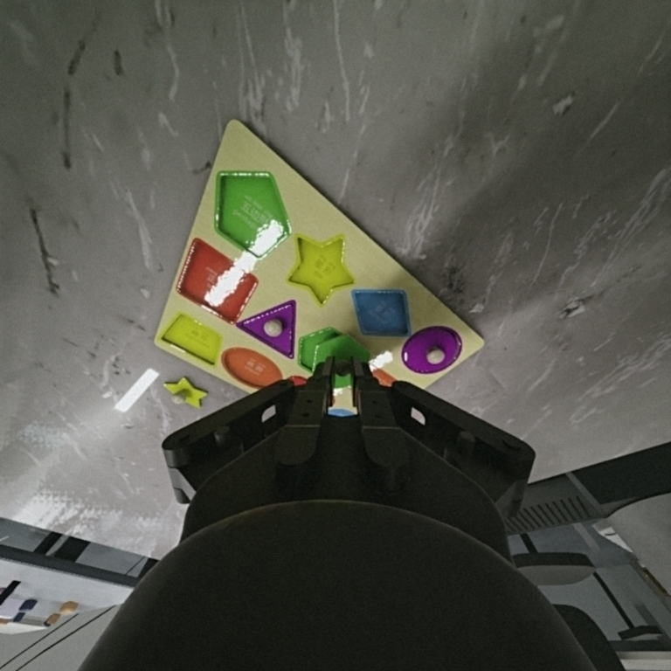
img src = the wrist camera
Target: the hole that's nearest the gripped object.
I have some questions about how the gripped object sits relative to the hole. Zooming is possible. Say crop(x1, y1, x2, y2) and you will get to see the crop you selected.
crop(280, 280, 440, 440)
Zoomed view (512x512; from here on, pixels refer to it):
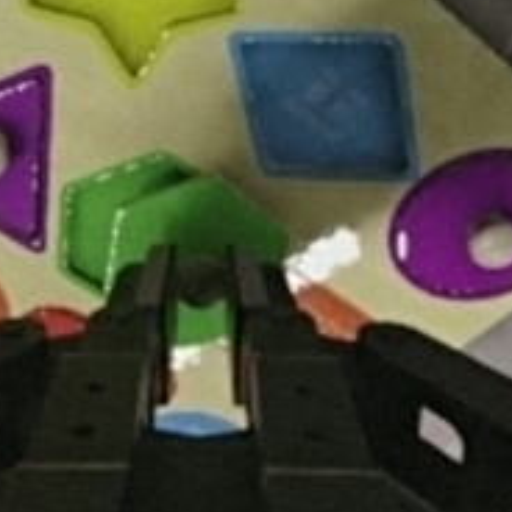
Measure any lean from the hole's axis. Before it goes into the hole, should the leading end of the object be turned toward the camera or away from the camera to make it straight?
toward
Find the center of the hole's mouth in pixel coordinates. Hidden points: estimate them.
(151, 242)
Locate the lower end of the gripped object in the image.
(196, 262)
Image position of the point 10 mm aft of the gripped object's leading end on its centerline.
(195, 279)
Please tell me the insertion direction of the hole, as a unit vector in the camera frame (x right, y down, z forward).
[0.04, -0.50, 0.87]
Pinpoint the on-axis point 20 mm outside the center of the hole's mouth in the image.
(145, 289)
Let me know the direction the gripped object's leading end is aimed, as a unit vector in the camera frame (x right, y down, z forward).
[0.04, -0.29, 0.96]
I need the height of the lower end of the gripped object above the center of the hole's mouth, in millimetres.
9 mm
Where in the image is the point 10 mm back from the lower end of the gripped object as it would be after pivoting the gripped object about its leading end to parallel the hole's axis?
(195, 287)
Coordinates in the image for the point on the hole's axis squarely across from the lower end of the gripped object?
(149, 262)
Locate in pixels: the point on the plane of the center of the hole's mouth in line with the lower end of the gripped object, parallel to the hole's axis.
(196, 242)
